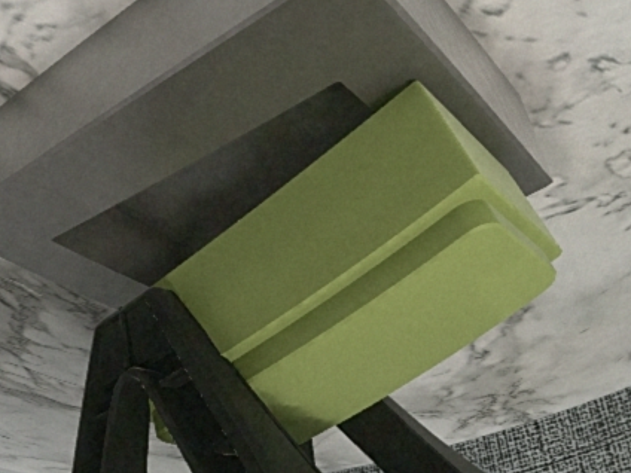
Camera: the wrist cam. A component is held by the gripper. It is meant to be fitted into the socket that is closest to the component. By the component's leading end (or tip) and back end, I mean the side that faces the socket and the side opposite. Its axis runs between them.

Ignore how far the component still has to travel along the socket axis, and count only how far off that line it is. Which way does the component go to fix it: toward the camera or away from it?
Away from the camera, 1.2 mm.
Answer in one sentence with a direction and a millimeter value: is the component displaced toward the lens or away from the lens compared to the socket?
It is displaced 1.2 mm toward the lens.
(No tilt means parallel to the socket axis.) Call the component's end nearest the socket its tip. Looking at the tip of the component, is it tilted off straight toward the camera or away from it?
Away
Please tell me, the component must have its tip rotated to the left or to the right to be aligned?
To the right.
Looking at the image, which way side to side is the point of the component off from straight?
Left
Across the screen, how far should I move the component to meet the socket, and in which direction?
11.4 mm to the left
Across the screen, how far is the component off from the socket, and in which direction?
11.4 mm to the right
